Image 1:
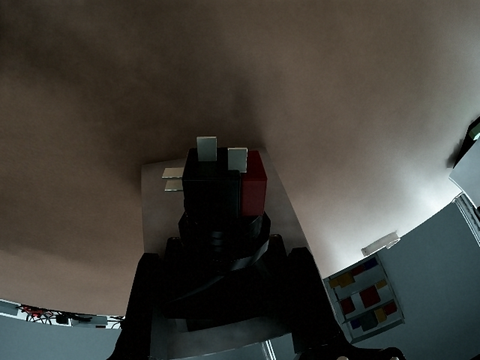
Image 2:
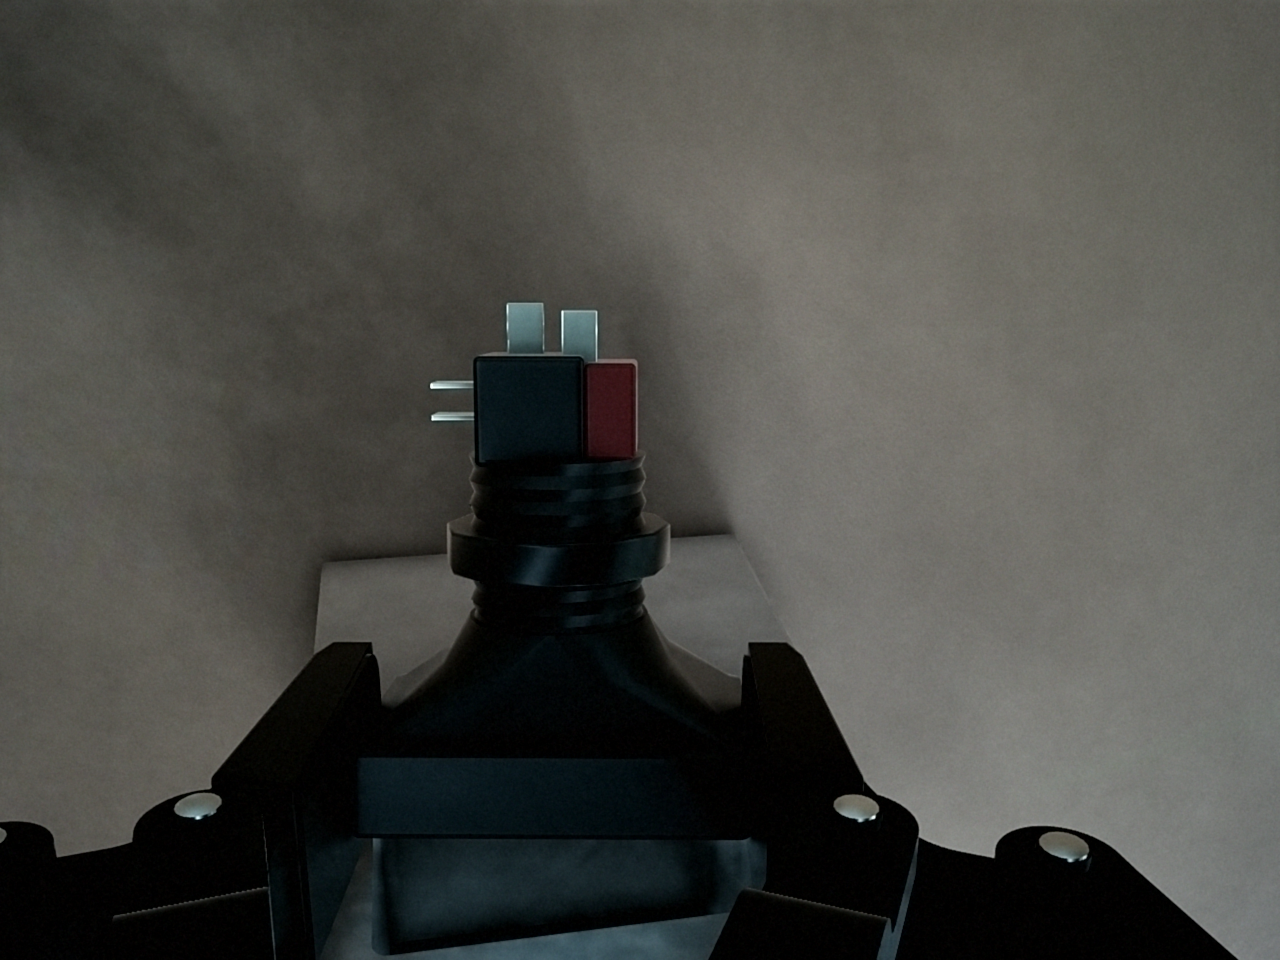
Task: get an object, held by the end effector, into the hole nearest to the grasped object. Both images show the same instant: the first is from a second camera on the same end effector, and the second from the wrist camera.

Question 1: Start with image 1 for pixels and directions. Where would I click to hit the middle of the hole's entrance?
(226, 285)
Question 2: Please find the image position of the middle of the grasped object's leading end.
(226, 282)
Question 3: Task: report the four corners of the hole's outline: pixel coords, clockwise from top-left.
(165, 260), (267, 239), (290, 306), (178, 333)
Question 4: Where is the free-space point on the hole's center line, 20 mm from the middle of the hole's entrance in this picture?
(227, 275)
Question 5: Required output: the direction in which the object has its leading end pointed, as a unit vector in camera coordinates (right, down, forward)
[-0.03, 0.83, 0.56]
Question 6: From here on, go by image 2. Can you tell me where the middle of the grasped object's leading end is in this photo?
(560, 786)
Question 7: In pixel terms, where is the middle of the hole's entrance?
(562, 833)
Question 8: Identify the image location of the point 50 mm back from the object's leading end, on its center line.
(557, 418)
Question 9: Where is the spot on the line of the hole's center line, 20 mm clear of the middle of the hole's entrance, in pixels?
(561, 716)
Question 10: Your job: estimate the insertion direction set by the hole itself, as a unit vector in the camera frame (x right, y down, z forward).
[-0.02, 0.90, 0.44]
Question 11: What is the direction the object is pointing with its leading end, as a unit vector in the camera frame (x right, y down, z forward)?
[0.00, 0.99, 0.14]
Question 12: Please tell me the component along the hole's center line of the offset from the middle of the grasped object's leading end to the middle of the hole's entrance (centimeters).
0.9 cm
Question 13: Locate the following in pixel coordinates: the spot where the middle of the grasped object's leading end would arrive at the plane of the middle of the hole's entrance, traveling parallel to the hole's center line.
(561, 835)
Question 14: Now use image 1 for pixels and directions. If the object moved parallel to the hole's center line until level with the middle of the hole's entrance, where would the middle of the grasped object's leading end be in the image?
(226, 286)
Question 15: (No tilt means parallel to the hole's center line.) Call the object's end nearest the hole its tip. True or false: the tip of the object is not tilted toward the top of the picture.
True
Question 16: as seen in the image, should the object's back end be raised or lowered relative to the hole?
it should be lowered.
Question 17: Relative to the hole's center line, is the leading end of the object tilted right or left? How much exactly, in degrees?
right, 3 deg
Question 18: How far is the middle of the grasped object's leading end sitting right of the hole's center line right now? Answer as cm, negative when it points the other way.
0.0
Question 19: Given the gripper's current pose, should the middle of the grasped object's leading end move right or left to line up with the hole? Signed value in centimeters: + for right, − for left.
0.0
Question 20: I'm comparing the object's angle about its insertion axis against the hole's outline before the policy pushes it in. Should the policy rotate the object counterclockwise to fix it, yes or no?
Yes.
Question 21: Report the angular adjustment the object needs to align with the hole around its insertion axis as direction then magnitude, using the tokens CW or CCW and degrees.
CCW 11
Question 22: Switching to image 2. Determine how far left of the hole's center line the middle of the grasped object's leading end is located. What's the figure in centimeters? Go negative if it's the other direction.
0.0
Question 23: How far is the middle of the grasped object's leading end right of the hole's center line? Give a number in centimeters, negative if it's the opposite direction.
0.0
